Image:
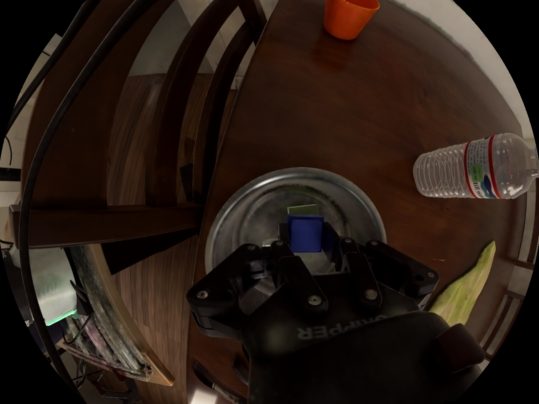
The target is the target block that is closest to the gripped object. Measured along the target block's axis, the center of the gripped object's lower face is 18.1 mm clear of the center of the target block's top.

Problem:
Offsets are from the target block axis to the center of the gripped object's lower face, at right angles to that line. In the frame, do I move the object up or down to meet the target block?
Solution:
up
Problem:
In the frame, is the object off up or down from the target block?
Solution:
down
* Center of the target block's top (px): (305, 221)
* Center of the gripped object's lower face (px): (301, 230)
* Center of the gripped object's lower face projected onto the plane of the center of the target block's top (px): (298, 227)
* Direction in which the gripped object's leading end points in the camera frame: [-0.02, -0.04, 1.00]
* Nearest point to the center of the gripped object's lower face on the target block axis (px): (308, 224)
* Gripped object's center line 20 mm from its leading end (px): (305, 235)
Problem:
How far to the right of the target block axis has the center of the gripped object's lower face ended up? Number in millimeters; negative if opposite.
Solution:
-6.3
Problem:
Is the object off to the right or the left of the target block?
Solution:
It's off to the left.
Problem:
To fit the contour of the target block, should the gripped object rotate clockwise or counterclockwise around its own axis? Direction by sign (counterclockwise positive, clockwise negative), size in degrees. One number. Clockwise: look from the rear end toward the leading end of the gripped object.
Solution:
+8
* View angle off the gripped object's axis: 16°
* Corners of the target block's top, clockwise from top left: (288, 208), (318, 204), (320, 234), (291, 238)
